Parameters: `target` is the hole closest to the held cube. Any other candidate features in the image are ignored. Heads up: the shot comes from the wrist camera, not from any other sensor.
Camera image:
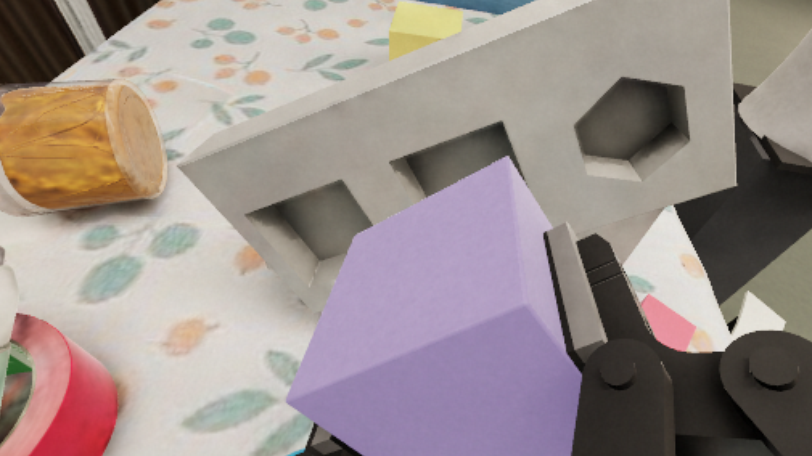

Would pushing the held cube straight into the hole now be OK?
No. Roll the held cube 9° clockwise, as seen from its tail end. Move the held cube 2.4 mm left and 15.5 mm away from the camera. Then push it straight in.

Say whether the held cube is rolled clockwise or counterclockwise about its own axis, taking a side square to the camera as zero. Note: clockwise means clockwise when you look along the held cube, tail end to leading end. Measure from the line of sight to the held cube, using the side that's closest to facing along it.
Counterclockwise
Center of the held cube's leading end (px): (474, 258)
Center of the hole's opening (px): (467, 189)
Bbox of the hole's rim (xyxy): [388, 120, 538, 246]
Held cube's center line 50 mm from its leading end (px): (471, 427)
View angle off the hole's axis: 33°
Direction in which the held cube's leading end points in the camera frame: [-0.01, -0.53, 0.85]
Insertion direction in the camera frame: [-0.03, -0.56, 0.83]
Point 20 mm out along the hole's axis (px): (466, 216)
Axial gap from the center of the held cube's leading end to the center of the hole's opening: 61.5 mm
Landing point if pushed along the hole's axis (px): (472, 158)
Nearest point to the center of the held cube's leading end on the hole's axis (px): (466, 294)
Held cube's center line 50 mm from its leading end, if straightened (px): (476, 432)
